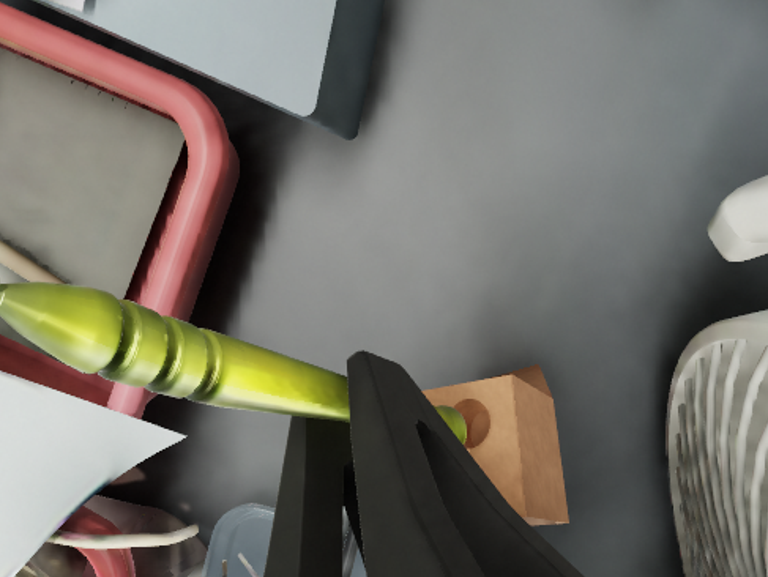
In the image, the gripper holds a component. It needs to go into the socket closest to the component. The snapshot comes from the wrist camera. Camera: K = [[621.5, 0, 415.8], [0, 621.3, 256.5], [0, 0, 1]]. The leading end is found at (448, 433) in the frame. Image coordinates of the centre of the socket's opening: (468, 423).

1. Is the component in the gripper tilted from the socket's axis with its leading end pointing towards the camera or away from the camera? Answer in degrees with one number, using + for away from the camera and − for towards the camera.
0

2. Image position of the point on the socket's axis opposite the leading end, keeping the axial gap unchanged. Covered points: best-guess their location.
(445, 414)

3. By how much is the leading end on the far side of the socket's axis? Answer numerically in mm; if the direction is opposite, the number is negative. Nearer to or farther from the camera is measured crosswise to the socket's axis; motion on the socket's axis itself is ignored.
-2.1

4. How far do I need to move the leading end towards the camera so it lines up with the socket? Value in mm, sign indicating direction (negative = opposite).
-2.1

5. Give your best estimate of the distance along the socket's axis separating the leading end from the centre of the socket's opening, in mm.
11.5 mm

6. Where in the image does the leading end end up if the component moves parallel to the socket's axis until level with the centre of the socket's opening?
(470, 441)

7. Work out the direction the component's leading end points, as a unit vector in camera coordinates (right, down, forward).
[0.51, 0.35, 0.78]

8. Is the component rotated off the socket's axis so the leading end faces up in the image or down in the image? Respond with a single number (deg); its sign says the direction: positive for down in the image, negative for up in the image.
-2

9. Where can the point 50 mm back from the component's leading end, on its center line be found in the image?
(303, 394)
